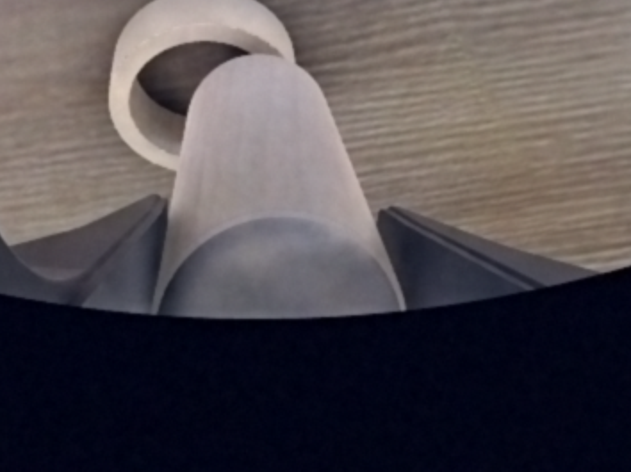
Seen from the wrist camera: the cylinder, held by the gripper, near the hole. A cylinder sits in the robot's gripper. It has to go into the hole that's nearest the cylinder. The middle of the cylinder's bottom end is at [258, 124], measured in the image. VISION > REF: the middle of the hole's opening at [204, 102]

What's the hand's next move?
Tilt the cylinder's back end 24 deg further from the camera, pivoting on its leading end. Shift the cylinder 11.6 mm to the left. Then push it straight in.
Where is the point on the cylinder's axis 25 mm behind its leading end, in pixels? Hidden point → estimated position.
[261, 161]
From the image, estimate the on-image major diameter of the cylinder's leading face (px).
143 px
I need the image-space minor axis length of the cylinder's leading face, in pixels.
139 px
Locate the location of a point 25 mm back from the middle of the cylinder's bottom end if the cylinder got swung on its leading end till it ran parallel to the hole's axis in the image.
[264, 209]
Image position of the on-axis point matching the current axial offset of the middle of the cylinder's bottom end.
[204, 127]
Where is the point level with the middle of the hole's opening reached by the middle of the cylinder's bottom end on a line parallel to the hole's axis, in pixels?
[256, 99]
